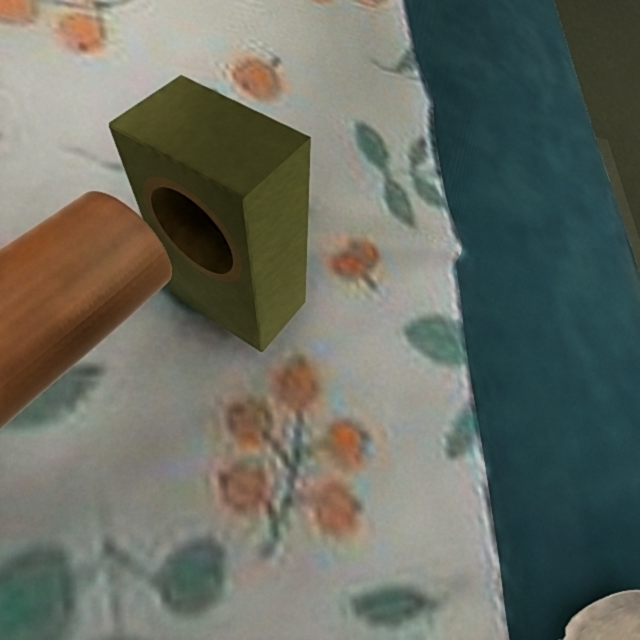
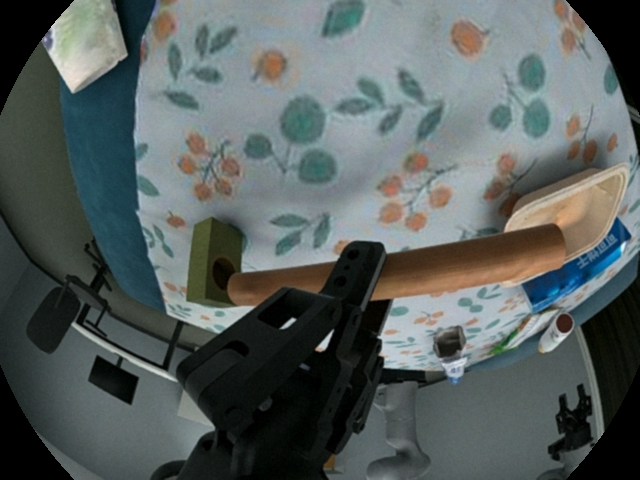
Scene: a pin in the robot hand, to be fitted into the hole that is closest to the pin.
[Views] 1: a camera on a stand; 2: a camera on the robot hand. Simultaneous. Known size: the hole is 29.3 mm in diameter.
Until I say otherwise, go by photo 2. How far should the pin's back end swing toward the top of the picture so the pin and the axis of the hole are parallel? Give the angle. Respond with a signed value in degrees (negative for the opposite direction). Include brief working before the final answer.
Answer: Leading end at [237, 289]
50 mm back along its center line: [289, 285]
If it were straight, that would be at [291, 279]
The difference has a component of 5.7 px toward the bottom of the picture
At about 1.47 px/mm, that's 5.7 / 1.47 = 3.9 mm
Its back end leans asin(3.9 / 50) = 4° that way, so its leading end points toward the top of the picture
Final answer: 4

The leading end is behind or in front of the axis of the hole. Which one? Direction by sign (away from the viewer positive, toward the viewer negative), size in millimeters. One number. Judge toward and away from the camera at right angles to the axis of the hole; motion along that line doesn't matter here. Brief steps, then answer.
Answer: Photo 2: leading end at [237, 289], hole at [224, 274]
Photo 1: leading end at [132, 237], hole at [191, 233]
Let g be the gap along the axis, d the offset away from photo 2's camera, and s the offset downward in photo 2
s ≈ 14.5 mm
In photo 2 it looks 7.3 mm out along the axis: 0.71 g + 0.7 d - 0.03 s = 7.3
In photo 1 it looks -8.0 mm across the axis (down is positive): -0.54 d - 0.84 s = -8.0
Solving: g = 18.5 mm, d = -7.7 mm
Final answer: -7.7

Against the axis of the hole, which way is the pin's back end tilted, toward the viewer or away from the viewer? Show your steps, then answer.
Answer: Leading end at [237, 289]
50 mm back along its center line: [289, 285]
If it were straight, that would be at [291, 279]
The difference has a component of 3.1 px toward the viewer
At about 0.73 px/mm, that's 3.1 / 0.73 = 4.2 mm
Its back end leans asin(4.2 / 50) = 5° that way, so its leading end points away from the viewer
Final answer: Toward
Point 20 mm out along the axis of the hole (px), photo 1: [139, 279]
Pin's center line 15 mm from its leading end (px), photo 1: [82, 277]
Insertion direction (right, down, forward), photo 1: [0.56, -0.69, 0.46]
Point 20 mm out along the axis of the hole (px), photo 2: [241, 270]
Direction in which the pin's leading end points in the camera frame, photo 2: [-0.89, 0.17, 0.43]
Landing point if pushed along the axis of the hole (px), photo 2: [222, 291]
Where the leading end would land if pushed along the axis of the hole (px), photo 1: [186, 192]
